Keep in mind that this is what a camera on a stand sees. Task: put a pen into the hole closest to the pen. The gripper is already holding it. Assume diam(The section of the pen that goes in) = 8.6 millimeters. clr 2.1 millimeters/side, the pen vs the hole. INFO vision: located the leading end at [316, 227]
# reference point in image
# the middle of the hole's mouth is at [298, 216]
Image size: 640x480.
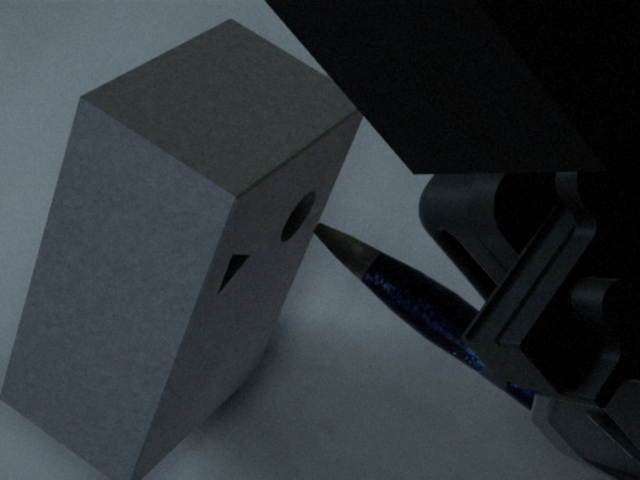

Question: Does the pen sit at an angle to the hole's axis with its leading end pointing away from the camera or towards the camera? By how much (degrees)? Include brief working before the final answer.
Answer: If it were straight, the pen would be seen about 77° from end-on
It's seen about 84° from end-on
Its tail end leans 84 - 77 = 7° away from the camera, so its leading end points towards the camera
Answer: 7° towards
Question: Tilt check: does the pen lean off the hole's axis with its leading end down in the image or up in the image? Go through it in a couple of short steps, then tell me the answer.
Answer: Leading end at [316, 227]
30 mm back along its center line: [432, 310]
If it were straight, that would be at [435, 303]
The difference has a component of 7.2 px down in the image
At about 4.82 px/mm, that's 7.2 / 4.82 = 1.5 mm
Its tail end leans asin(1.5 / 30) = 3° that way, so its leading end points up in the image
Answer: up
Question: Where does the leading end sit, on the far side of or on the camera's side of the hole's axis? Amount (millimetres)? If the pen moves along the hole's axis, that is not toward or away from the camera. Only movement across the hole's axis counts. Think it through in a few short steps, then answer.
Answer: Leading end at [316, 227], hole at [298, 216]
Gap along the axis ≈ 4.5 mm
Pushed straight in, it lands at [299, 216]
Its miss has a component of 0.4 px away from the camera
Scale that way ≈ 1.16 px/mm
Offset = 0.4 / 1.16 = 0.3 mm
Answer: 0.3 mm to the far side
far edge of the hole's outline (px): [304, 220]
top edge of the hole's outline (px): [314, 190]
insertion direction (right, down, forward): [-0.82, -0.53, 0.22]
